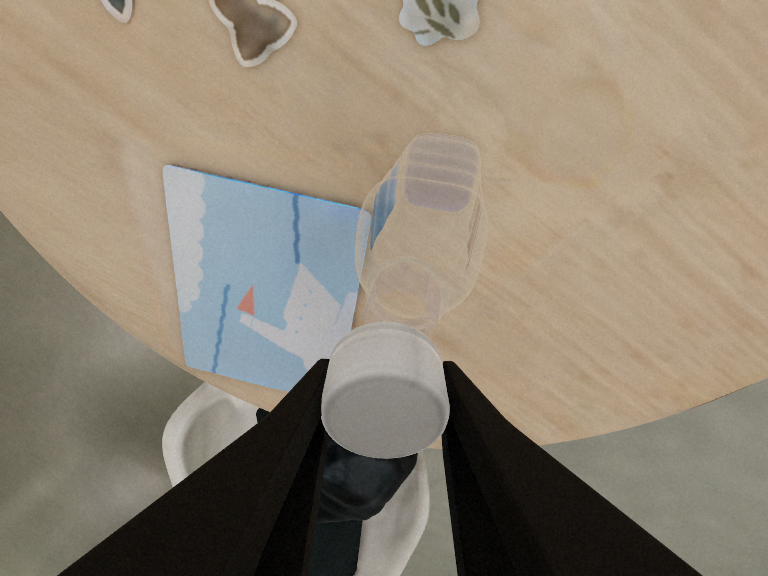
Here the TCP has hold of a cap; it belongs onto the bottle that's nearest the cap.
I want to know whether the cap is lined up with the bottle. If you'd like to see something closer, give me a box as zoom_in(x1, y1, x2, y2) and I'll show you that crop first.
zoom_in(310, 250, 540, 480)
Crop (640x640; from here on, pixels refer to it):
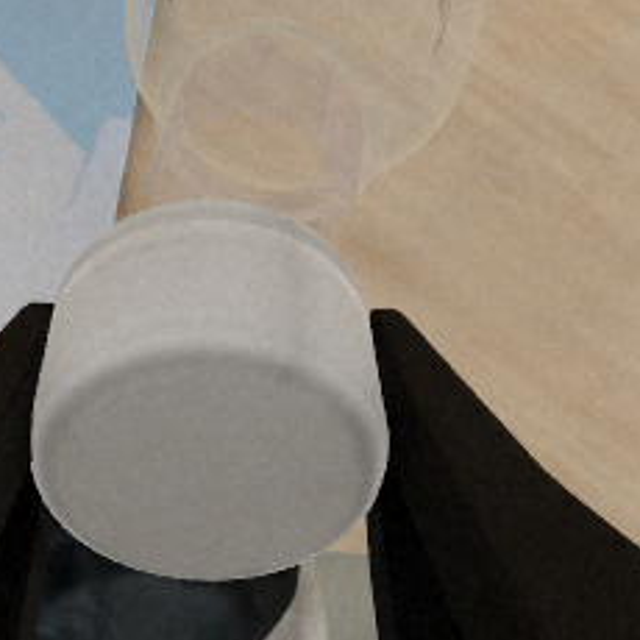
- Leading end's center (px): (210, 311)
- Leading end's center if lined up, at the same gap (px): (209, 326)
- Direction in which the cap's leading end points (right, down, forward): [0.02, -0.51, 0.86]
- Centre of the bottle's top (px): (246, 193)
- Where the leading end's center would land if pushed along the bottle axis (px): (247, 179)
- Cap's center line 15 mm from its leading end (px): (208, 420)
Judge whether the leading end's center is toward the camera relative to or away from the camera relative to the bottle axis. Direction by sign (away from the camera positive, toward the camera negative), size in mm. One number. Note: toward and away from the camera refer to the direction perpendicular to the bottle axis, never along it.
-2.0
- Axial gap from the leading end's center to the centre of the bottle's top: 24.9 mm
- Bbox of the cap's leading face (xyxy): [63, 190, 359, 416]
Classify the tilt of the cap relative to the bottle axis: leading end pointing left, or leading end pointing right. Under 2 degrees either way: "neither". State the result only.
Left
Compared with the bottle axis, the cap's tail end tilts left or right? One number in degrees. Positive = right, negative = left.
10
